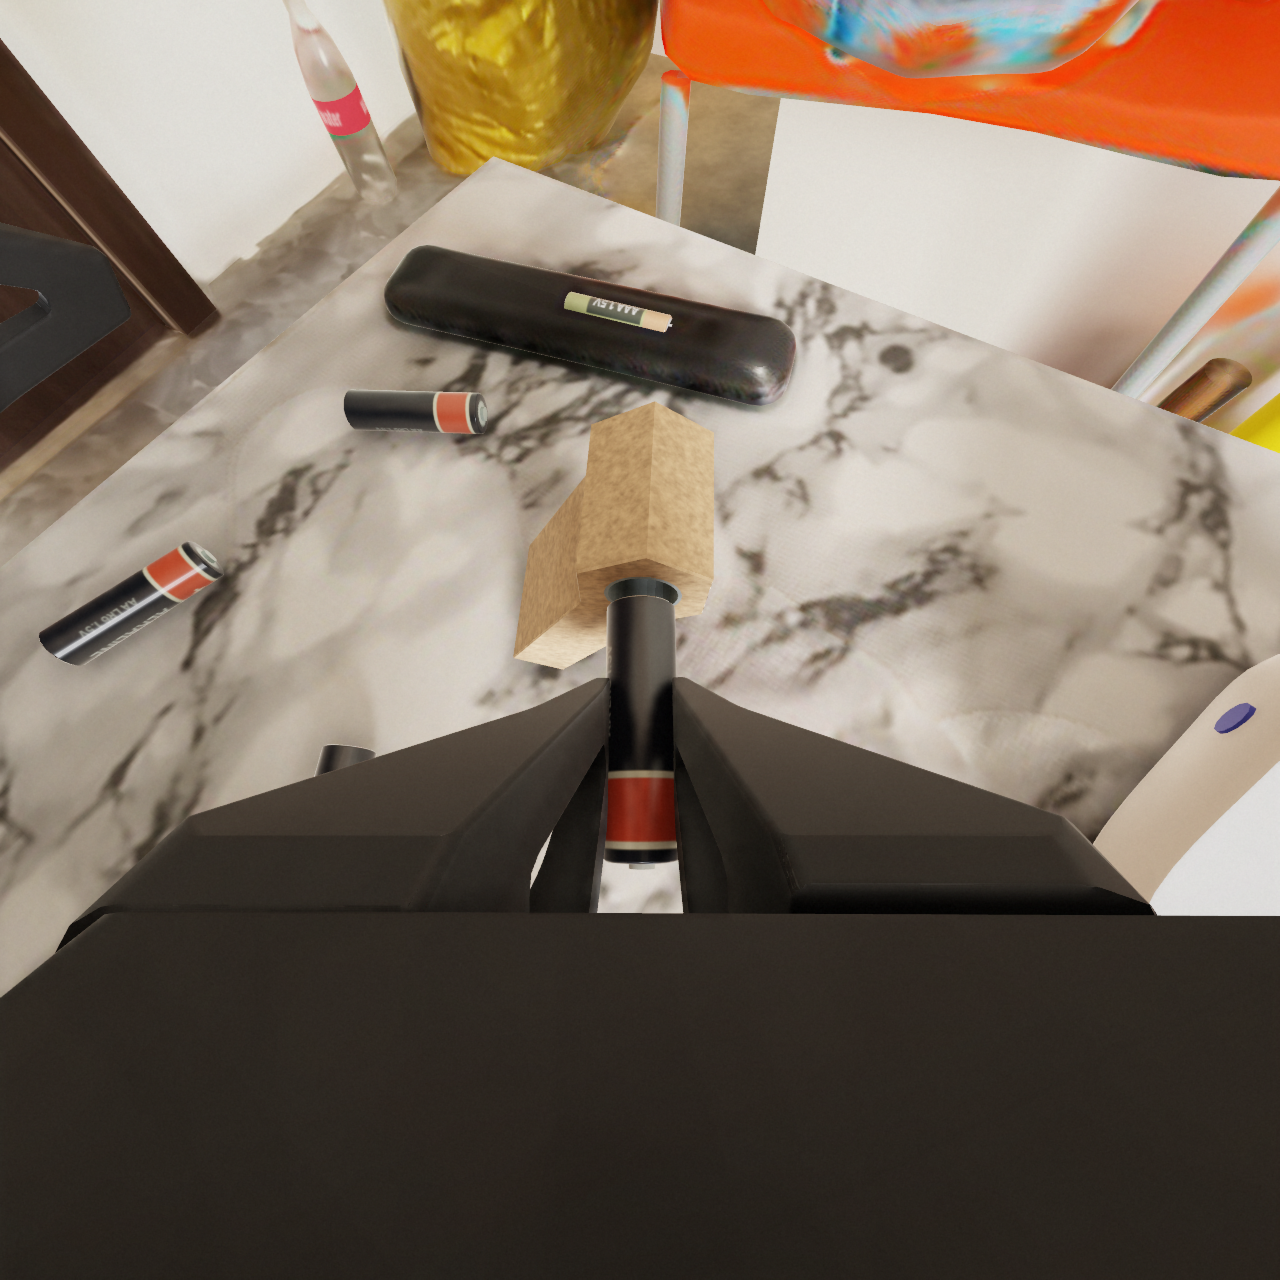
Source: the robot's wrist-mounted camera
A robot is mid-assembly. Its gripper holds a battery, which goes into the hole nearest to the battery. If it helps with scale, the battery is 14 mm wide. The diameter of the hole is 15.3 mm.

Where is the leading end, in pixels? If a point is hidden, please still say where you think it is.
(640, 607)
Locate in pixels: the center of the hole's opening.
(642, 595)
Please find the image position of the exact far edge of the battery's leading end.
(640, 618)
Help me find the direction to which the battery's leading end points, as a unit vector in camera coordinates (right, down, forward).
[0.00, -0.95, 0.30]
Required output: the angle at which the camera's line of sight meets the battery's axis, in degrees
69
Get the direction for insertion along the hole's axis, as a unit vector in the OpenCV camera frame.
[0.05, -0.93, 0.37]
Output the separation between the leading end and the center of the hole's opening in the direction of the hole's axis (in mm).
5
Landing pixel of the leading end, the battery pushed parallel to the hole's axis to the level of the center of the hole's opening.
(642, 584)
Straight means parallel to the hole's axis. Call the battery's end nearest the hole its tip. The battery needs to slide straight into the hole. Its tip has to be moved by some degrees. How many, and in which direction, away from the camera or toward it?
4 degrees, away from the camera.
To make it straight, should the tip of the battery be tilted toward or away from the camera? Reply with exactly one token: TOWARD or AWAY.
AWAY
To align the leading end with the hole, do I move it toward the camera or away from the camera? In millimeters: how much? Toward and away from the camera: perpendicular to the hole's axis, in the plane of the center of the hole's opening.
5 mm away
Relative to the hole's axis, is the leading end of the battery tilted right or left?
Left
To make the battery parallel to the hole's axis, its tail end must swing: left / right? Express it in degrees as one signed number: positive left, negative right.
3
